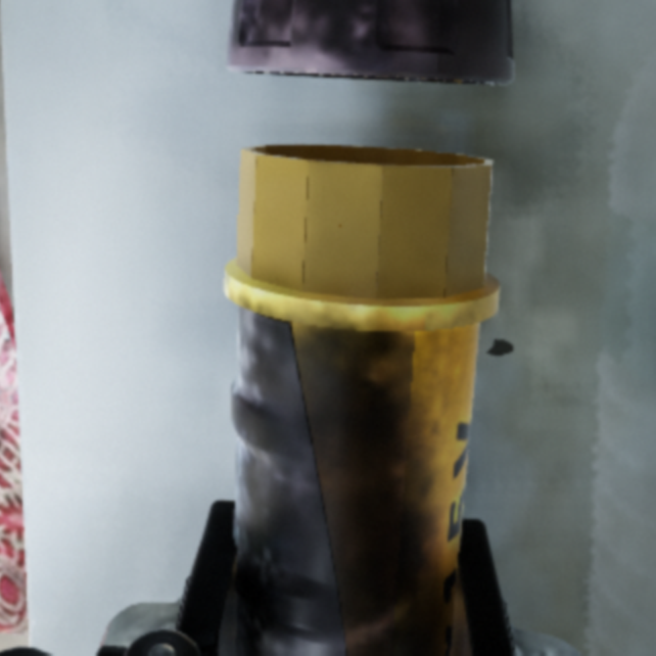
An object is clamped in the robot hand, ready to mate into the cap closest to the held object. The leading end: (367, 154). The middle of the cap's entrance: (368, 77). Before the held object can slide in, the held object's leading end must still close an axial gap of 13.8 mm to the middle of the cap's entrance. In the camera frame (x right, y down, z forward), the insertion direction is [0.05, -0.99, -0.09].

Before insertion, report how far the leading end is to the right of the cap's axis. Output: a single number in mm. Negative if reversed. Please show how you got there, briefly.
Leading end at (367, 154), cap at (368, 77)
Gap along the axis ≈ 13.8 mm
Pushed straight in, it lands at (371, 77)
Its miss has a component of 3.5 px right
Scale that way ≈ 5.51 px/mm
Offset = 3.5 / 5.51 = 0.6 mm
Answer: +0.6
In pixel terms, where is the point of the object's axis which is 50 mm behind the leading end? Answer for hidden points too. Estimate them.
(353, 420)
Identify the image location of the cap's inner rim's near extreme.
(368, 75)
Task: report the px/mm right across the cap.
5.5
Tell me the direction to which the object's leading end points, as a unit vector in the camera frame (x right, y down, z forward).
[0.05, -0.99, -0.09]
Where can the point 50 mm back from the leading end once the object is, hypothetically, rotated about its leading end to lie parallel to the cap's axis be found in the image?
(352, 420)
